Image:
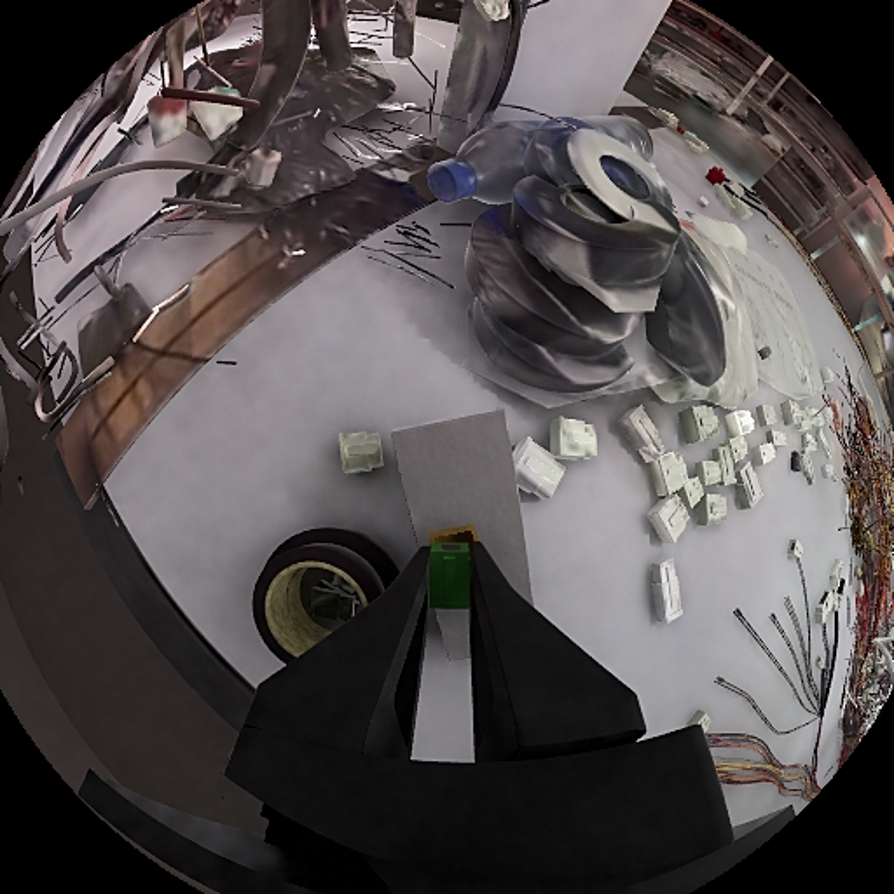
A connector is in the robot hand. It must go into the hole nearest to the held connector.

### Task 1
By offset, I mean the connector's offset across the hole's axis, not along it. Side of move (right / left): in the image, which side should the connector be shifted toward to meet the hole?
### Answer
Right
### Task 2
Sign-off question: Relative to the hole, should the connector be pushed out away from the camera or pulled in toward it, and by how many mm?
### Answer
In toward the camera, 1.8 mm
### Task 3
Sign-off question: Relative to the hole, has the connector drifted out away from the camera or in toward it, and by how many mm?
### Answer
Out away from the camera, 1.8 mm
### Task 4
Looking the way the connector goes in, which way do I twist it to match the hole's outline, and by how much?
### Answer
Counterclockwise, 11°
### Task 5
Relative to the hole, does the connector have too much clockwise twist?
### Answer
Yes.
